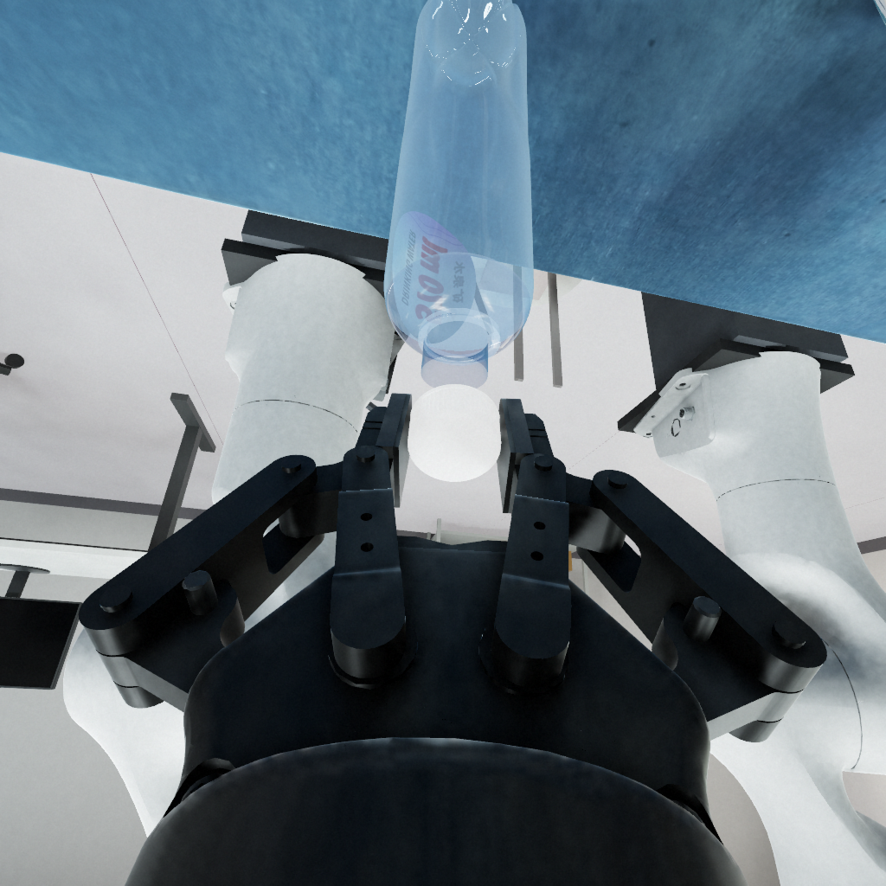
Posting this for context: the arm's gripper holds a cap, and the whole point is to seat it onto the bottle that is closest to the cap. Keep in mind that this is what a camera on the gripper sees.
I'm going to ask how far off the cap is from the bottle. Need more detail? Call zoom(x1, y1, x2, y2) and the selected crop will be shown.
zoom(350, 270, 580, 500)
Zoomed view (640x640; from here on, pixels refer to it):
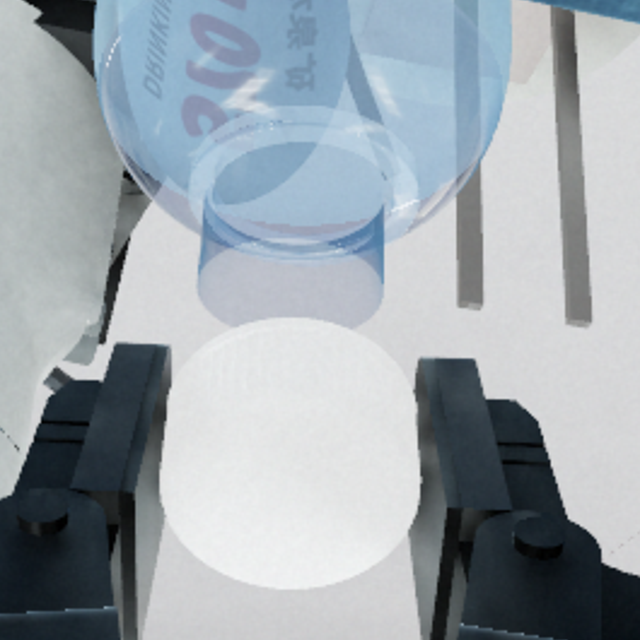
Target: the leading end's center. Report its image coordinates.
(291, 424)
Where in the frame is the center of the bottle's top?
(303, 202)
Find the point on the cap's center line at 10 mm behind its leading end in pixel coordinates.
(290, 473)
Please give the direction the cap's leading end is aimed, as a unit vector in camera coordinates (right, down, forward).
[0.03, -0.63, 0.78]
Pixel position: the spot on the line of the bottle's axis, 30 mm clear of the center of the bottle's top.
(294, 394)
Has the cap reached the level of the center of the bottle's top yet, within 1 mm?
No
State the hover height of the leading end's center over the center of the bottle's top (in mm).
34.0
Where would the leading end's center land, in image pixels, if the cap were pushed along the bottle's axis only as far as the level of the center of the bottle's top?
(301, 204)
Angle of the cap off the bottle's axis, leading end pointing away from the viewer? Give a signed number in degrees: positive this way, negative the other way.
26
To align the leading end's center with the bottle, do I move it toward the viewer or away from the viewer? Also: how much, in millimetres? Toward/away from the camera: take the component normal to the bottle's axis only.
0.5 mm toward
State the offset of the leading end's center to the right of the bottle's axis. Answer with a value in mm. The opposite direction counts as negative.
-0.2
